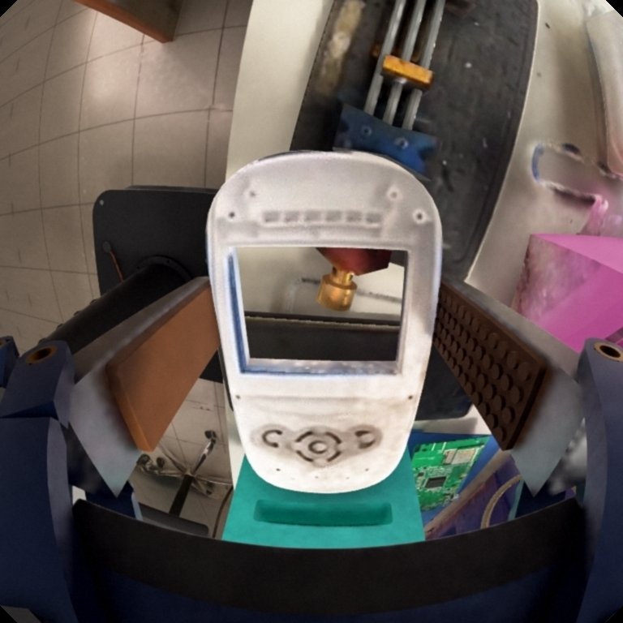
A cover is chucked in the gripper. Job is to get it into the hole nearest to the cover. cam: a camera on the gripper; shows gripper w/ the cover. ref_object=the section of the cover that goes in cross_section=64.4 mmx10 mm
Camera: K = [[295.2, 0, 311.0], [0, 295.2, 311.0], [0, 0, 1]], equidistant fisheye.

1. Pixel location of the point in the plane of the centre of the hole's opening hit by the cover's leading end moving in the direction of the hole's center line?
(324, 502)
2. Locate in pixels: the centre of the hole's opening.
(323, 514)
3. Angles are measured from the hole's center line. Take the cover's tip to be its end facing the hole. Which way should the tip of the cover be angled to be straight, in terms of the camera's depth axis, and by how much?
Away from the camera, 7°
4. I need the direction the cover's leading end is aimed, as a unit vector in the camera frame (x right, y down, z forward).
[0.01, 0.94, 0.34]
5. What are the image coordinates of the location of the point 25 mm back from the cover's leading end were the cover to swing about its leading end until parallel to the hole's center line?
(324, 456)
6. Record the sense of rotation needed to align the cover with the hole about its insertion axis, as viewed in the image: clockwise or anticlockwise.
clockwise
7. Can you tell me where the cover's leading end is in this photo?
(324, 486)
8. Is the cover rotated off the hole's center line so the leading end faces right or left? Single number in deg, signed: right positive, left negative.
-1
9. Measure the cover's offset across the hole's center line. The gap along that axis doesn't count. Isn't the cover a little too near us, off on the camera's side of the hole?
No
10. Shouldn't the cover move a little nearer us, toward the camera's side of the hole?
Yes
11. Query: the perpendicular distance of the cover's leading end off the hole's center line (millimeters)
7
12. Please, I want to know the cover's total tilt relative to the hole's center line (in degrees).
7
